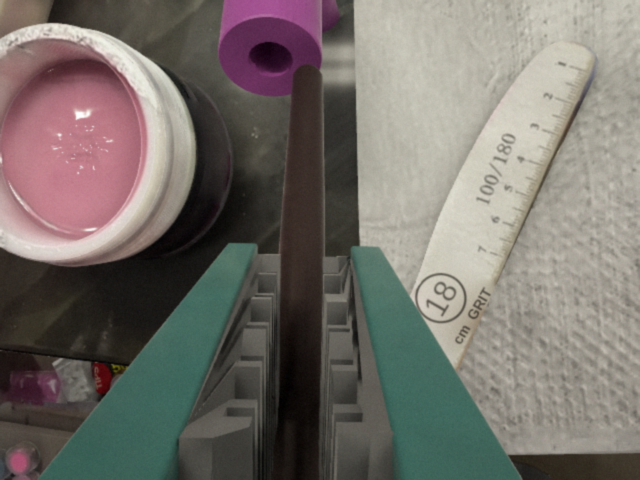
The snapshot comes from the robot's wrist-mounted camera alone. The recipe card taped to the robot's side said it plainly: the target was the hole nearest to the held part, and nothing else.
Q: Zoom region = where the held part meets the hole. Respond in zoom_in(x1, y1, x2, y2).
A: zoom_in(180, 0, 390, 210)
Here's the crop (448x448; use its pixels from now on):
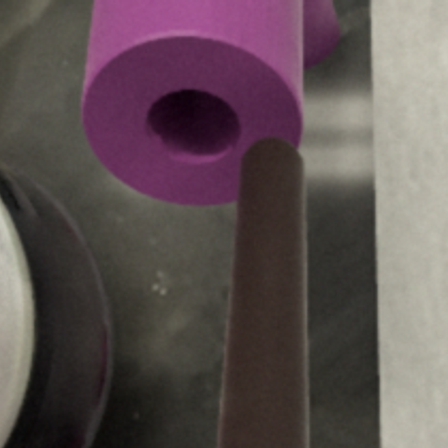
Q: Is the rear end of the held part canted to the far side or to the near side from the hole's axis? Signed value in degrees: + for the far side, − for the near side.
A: 0
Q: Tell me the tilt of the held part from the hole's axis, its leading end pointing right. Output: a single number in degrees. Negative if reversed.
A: +1
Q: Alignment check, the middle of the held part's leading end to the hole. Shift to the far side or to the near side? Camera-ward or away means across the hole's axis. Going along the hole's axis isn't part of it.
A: Far side
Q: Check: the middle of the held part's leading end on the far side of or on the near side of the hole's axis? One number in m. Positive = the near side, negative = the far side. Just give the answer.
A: +0.0024
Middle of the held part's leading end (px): (272, 153)
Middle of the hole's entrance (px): (192, 127)
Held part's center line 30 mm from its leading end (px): (264, 397)
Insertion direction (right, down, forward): [-0.01, -0.87, 0.49]
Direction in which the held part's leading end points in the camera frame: [0.01, -0.87, 0.49]
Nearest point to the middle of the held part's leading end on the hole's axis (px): (190, 167)
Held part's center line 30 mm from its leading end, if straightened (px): (271, 397)
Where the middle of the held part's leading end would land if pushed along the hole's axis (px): (273, 113)
